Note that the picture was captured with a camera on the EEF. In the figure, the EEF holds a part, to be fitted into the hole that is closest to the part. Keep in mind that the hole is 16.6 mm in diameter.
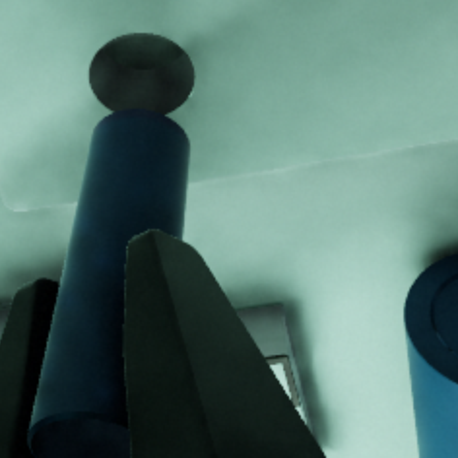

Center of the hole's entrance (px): [141, 77]
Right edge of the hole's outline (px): [194, 79]
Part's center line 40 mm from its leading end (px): [105, 379]
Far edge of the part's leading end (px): [139, 178]
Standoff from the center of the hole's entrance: 7.2 mm
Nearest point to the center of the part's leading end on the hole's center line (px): [140, 105]
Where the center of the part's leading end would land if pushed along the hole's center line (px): [142, 114]
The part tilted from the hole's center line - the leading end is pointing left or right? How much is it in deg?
Right, 4°
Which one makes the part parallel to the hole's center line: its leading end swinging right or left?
Left
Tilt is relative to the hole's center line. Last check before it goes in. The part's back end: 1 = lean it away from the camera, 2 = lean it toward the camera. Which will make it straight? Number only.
2
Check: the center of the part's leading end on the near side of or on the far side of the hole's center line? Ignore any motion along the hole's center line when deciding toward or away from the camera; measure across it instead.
Far side
